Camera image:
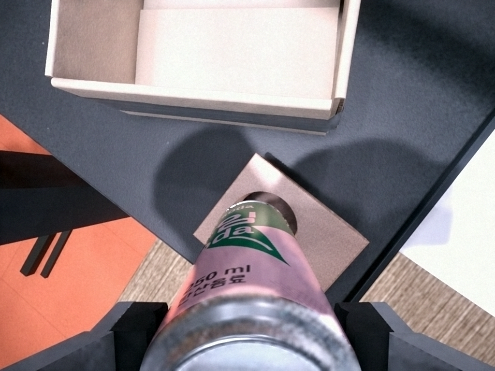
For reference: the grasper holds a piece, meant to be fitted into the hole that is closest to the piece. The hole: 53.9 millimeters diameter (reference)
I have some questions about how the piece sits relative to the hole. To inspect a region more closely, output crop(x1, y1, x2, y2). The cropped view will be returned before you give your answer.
crop(60, 100, 330, 370)
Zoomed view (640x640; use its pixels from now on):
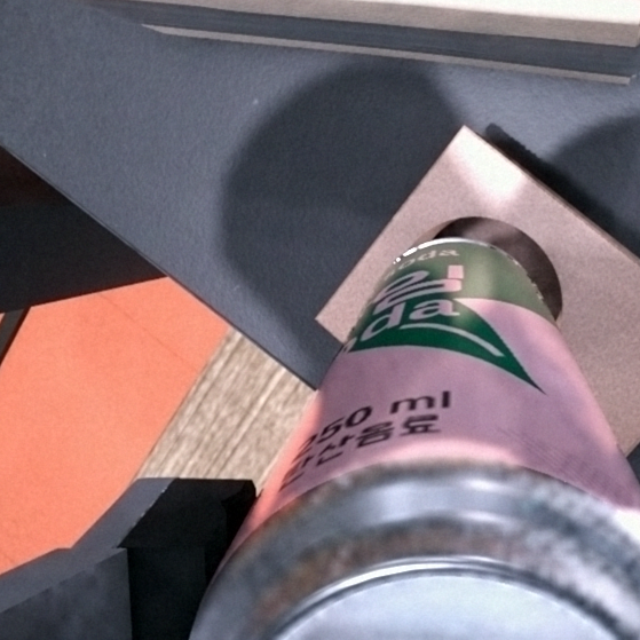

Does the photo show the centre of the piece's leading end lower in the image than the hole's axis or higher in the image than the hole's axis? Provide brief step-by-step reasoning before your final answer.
Leading end at [455, 324], hole at [475, 302]
Gap along the axis ≈ 14.1 mm
Pushed straight in, it lands at [463, 314]
Its miss has a component of 12.6 px down in the image
Scale that way ≈ 3.18 px/mm
Offset = 12.6 / 3.18 = 4.0 mm
Final answer: Lower

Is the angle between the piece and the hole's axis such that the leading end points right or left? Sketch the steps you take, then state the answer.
Leading end at [455, 324]
50 mm back along its center line: [454, 392]
If it were straight, that would be at [414, 372]
The difference has a component of 39.2 px right
At about 4.55 px/mm, that's 39.2 / 4.55 = 8.6 mm
Its tail end leans asin(8.6 / 50) = 10° that way, so its leading end points left
Final answer: Left

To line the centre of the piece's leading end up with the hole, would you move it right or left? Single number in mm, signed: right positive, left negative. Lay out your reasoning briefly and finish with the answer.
Leading end at [455, 324], hole at [475, 302]
Gap along the axis ≈ 14.1 mm
Pushed straight in, it lands at [463, 314]
Its miss has a component of 11.6 px left
Scale that way ≈ 3.16 px/mm
Offset = 11.6 / 3.16 = 3.7 mm
Final answer: 3.7

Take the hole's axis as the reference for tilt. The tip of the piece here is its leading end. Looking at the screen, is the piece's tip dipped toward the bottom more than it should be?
No

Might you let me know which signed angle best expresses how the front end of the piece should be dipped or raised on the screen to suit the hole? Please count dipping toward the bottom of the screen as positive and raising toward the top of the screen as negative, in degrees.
+5°

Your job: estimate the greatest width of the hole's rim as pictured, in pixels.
174 px

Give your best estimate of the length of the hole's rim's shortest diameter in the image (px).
167 px

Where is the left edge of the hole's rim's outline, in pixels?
[391, 299]

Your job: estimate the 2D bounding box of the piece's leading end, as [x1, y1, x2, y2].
[367, 236, 544, 408]

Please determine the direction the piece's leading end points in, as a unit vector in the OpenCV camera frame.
[0.02, -0.11, 0.99]

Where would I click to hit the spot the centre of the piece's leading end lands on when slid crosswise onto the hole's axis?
[467, 311]
